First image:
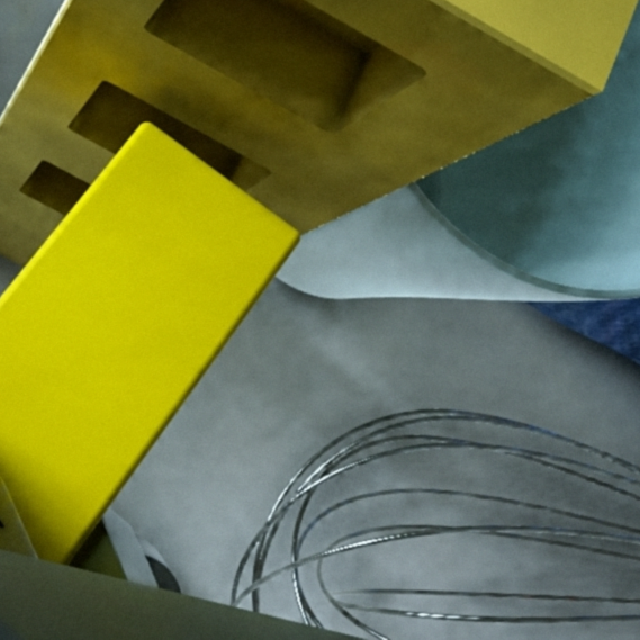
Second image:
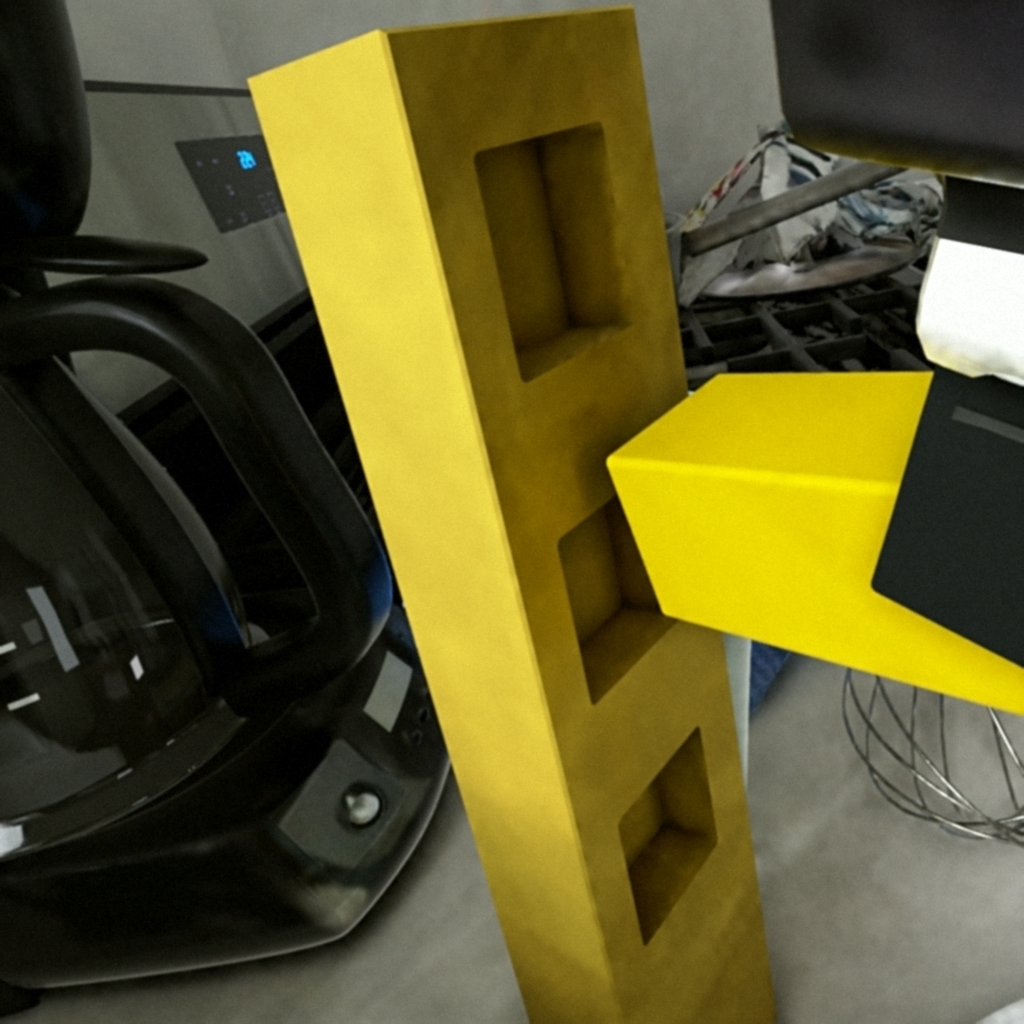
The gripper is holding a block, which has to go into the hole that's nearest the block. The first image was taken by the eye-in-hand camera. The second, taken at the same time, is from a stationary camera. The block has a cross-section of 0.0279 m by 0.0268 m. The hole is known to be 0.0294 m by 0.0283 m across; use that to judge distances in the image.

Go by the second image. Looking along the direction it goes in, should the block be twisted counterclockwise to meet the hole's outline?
No.
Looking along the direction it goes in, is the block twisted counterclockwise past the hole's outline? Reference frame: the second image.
Yes.
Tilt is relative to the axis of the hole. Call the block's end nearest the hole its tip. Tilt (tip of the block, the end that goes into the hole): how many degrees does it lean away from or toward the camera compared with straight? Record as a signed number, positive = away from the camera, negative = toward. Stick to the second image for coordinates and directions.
12°
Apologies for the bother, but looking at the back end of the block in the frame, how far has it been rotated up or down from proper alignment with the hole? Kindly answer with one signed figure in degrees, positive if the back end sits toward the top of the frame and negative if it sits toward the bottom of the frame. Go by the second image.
-2°
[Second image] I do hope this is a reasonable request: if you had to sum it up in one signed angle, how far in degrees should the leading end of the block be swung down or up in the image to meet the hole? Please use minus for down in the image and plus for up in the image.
-2°
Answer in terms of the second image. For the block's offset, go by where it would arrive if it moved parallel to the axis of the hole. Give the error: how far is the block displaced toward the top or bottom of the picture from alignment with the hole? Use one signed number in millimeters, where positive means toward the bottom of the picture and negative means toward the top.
-15.2 mm
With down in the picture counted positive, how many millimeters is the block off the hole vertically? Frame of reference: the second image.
-15.2 mm
